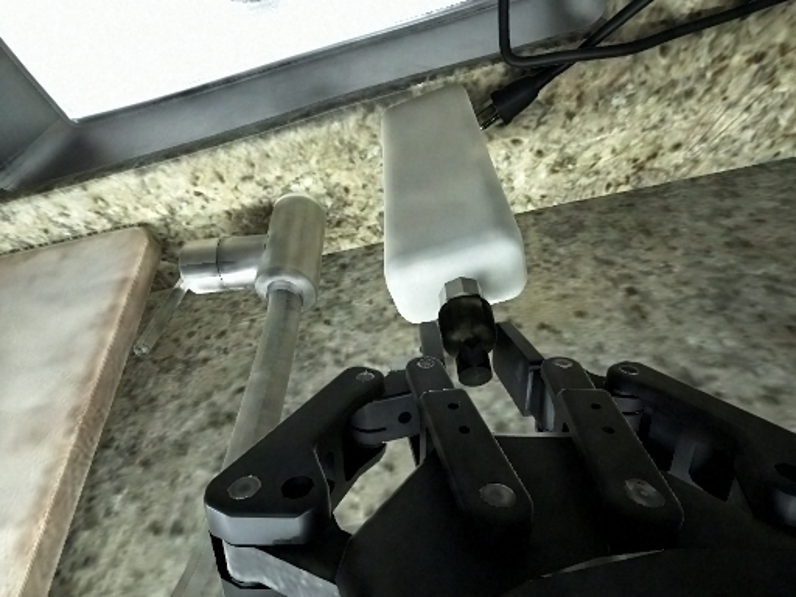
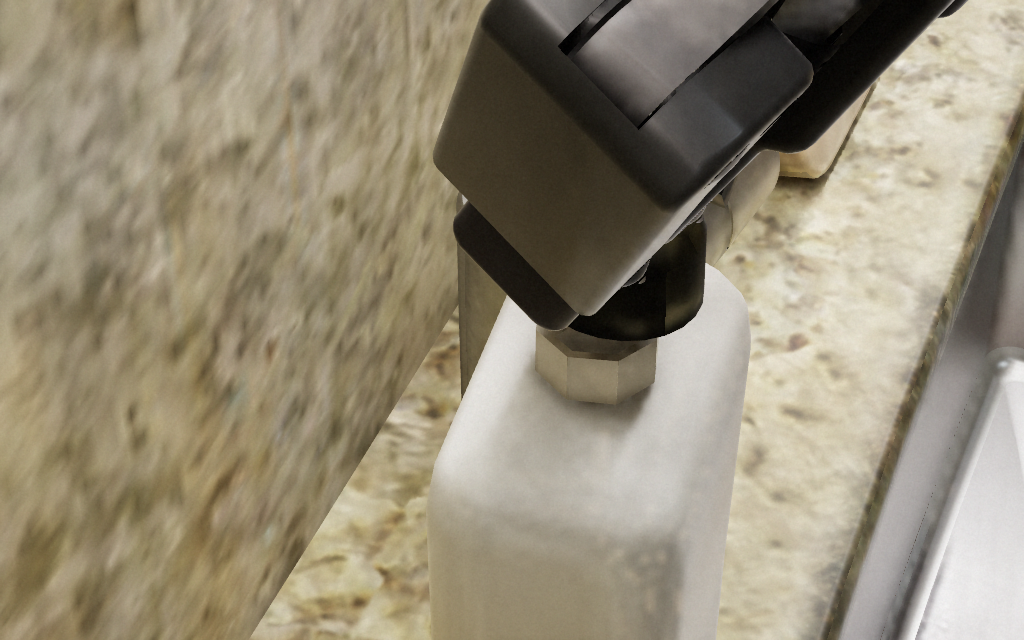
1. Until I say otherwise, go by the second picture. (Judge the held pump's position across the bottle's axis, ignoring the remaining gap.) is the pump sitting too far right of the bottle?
yes
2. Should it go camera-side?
No.
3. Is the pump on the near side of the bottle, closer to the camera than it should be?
Yes
